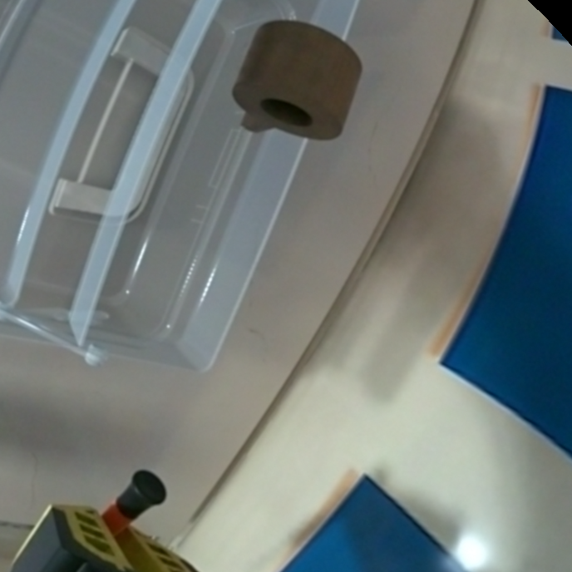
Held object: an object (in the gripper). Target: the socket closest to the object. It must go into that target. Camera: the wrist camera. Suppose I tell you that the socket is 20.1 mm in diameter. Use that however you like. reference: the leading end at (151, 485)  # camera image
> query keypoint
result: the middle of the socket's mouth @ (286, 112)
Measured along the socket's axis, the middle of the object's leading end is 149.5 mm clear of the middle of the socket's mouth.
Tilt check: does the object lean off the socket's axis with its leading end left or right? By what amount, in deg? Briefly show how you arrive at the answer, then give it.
Leading end at (151, 485)
30 mm back along its center line: (111, 522)
If it were straight, that would be at (128, 536)
The difference has a component of 21.1 px left
At about 2.29 px/mm, that's 21.1 / 2.29 = 9.2 mm
Its rear end leans asin(9.2 / 30) = 18° that way, so its leading end points right
Answer: 18° right
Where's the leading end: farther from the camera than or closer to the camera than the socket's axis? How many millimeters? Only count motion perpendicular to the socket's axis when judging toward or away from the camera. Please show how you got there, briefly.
Leading end at (151, 485), socket at (286, 112)
Gap along the axis ≈ 149.5 mm
Pushed straight in, it lands at (307, 102)
Its miss has a component of 17.4 px closer to the camera
Scale that way ≈ 1.12 px/mm
Offset = 17.4 / 1.12 = 15.5 mm
Answer: 15.5 mm closer
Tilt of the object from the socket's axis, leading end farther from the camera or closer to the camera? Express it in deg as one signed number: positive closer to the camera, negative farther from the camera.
+5
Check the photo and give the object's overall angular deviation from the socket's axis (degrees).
19
